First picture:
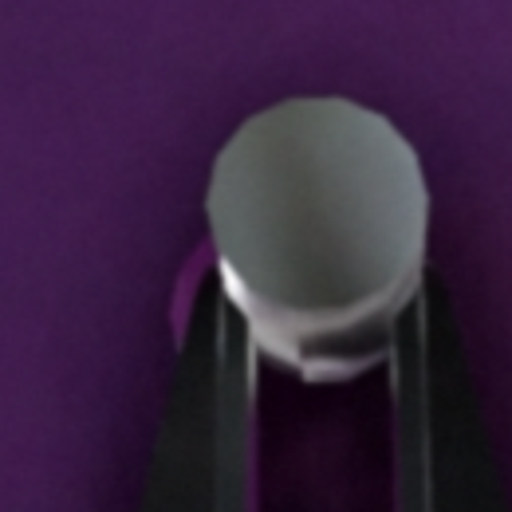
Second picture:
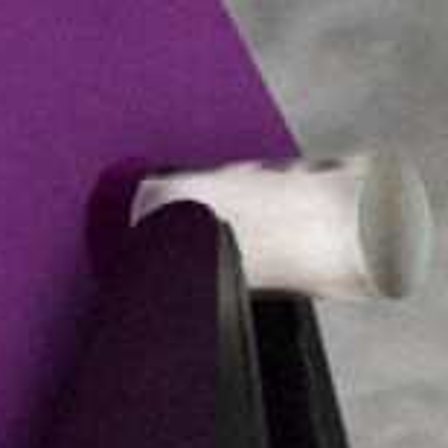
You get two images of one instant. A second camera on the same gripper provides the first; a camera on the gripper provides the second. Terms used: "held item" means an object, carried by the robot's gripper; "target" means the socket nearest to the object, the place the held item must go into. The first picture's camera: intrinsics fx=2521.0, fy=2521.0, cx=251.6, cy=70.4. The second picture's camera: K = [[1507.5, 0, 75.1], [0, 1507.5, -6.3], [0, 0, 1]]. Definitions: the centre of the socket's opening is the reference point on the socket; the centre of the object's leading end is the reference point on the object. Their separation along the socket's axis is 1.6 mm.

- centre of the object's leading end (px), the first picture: (323, 287)
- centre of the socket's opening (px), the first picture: (277, 312)
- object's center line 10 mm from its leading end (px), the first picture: (320, 242)
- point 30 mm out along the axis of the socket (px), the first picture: (264, 165)
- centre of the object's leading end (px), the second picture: (172, 230)
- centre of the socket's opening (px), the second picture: (132, 230)
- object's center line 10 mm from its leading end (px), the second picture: (292, 228)
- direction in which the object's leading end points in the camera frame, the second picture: [-0.74, 0.12, 0.66]
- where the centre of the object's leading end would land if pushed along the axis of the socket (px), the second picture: (154, 230)
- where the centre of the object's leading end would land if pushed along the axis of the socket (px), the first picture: (323, 293)
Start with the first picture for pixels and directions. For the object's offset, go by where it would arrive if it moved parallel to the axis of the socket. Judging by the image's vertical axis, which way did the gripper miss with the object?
Up
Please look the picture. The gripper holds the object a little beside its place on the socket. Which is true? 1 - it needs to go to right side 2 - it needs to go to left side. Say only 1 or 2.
2
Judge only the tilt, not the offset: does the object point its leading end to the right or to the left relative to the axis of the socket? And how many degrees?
1.1° right
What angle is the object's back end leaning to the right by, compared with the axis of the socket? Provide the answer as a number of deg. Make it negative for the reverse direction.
-1.1
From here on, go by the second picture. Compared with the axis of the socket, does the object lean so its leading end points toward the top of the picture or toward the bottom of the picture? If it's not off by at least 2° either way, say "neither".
neither
